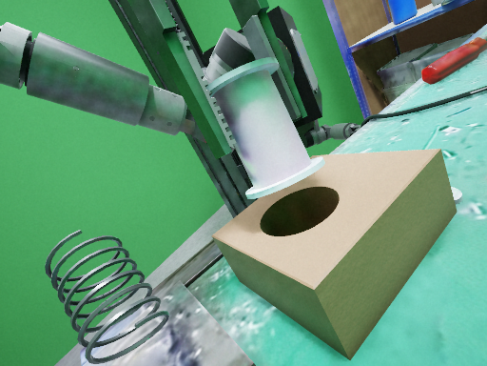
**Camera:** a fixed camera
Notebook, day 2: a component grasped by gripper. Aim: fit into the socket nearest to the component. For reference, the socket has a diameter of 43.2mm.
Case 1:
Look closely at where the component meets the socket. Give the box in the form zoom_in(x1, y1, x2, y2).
zoom_in(170, 60, 440, 330)
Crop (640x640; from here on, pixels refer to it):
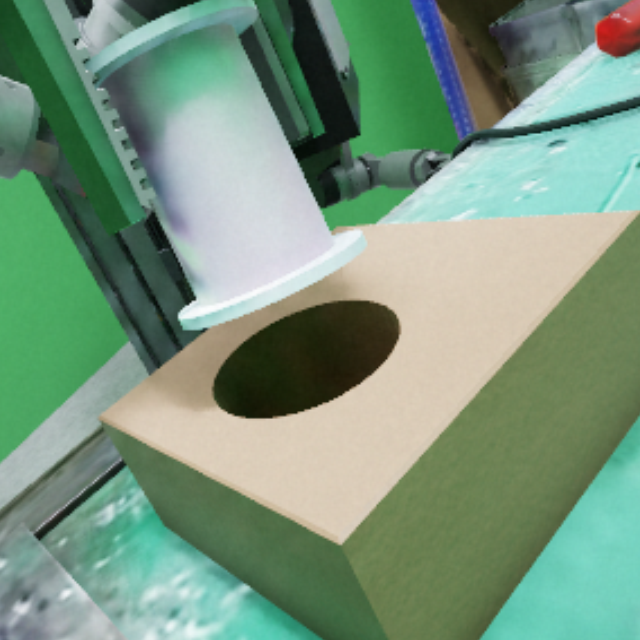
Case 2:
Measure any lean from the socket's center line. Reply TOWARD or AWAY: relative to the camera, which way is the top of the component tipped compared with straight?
AWAY
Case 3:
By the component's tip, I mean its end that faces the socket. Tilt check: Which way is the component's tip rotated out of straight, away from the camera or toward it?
The tip is rotated 13° toward the camera.
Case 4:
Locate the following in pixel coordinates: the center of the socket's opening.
[301, 354]
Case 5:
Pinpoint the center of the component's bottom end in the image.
[272, 284]
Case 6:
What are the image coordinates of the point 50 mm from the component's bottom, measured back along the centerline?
[168, 64]
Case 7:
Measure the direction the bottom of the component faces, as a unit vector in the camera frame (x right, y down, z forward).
[0.44, 0.89, 0.09]
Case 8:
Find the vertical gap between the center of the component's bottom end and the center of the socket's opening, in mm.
17.6 mm
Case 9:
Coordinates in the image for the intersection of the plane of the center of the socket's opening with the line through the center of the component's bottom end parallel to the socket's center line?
[304, 352]
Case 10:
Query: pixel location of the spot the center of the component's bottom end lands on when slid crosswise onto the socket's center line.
[269, 286]
